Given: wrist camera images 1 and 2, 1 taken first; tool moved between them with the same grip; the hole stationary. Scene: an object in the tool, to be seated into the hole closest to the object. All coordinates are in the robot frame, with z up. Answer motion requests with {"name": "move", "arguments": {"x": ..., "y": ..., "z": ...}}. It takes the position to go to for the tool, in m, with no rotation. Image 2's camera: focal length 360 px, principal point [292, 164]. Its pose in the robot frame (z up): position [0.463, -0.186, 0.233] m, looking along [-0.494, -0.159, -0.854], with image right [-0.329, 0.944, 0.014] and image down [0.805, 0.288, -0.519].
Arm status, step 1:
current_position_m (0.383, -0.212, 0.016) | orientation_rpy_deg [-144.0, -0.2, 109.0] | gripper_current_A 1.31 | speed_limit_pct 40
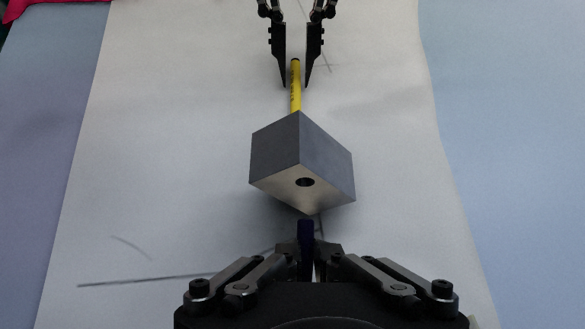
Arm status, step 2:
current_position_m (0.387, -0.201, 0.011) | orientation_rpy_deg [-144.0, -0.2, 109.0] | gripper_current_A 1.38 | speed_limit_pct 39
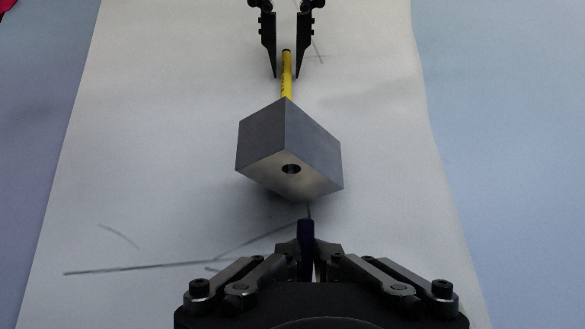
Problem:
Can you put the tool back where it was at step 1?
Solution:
{"name": "move", "arguments": {"x": 0.383, "y": -0.212, "z": 0.016}}

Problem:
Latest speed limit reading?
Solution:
39%

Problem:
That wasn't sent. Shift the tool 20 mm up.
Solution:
{"name": "move", "arguments": {"x": 0.387, "y": -0.201, "z": 0.031}}
